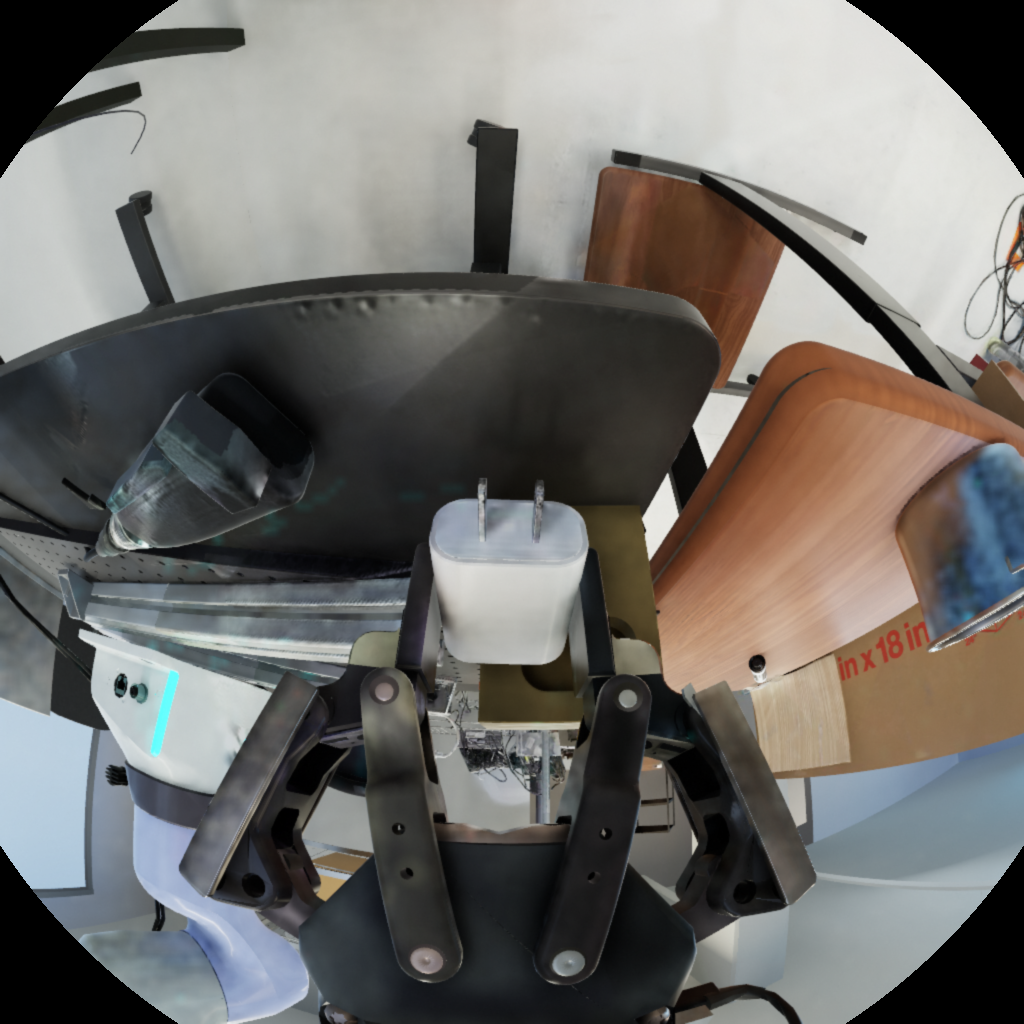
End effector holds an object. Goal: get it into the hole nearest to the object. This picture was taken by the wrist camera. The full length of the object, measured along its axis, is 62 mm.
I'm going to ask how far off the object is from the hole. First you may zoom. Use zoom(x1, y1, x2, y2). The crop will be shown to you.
zoom(260, 380, 720, 840)
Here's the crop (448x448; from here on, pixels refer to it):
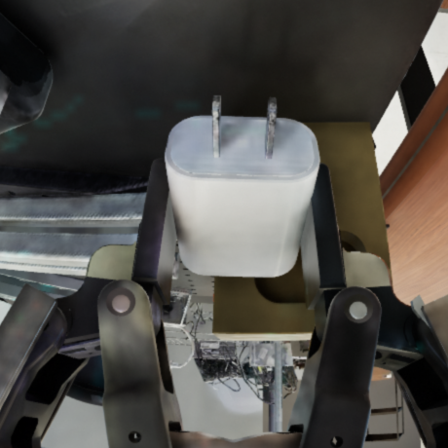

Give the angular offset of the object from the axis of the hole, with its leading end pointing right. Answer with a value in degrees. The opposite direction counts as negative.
-4.2

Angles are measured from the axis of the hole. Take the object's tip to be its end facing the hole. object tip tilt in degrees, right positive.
-4.2

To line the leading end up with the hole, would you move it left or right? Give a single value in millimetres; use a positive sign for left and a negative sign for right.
-26.2

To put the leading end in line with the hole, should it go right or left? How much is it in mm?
Right, 26.2 mm

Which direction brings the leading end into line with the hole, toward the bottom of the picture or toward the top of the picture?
Down

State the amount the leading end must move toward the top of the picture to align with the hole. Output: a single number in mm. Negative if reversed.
-3.1

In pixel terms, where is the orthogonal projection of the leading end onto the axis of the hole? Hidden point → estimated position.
(317, 253)

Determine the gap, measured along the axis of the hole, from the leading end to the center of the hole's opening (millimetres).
16.7 mm

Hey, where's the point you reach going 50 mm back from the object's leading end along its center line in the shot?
(243, 136)

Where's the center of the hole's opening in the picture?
(311, 266)

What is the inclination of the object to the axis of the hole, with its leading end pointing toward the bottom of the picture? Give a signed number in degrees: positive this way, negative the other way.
15.6

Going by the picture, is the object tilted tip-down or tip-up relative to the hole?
tip-down

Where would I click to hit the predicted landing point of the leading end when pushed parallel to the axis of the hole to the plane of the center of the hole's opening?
(241, 260)

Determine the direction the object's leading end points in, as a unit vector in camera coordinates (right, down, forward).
[-0.03, 0.76, 0.65]

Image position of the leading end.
(238, 247)
